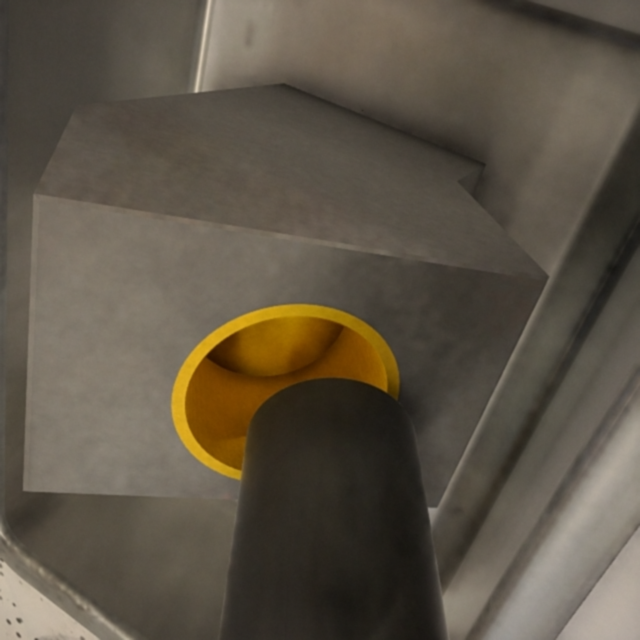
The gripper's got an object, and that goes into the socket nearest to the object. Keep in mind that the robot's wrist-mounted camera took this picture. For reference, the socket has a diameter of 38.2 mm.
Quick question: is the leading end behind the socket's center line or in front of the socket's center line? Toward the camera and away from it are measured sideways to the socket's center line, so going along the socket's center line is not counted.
behind
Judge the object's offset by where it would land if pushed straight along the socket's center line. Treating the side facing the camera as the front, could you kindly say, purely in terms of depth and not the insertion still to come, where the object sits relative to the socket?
Behind it
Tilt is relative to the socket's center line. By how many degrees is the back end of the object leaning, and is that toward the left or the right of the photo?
10°, toward the left.
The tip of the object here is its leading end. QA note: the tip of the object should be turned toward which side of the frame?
Left
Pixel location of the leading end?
x=330, y=439
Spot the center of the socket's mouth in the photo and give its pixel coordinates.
x=288, y=402
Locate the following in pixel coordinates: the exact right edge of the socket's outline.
x=386, y=377
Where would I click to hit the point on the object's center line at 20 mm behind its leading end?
x=331, y=524
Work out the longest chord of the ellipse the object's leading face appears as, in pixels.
168
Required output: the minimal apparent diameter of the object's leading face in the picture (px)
123
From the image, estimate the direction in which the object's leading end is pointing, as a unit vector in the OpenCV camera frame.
[0.01, -0.55, 0.83]
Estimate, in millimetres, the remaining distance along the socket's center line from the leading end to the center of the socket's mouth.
3 mm
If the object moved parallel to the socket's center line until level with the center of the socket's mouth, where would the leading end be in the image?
x=327, y=429
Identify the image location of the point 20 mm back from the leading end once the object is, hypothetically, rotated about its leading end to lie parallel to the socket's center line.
x=353, y=522
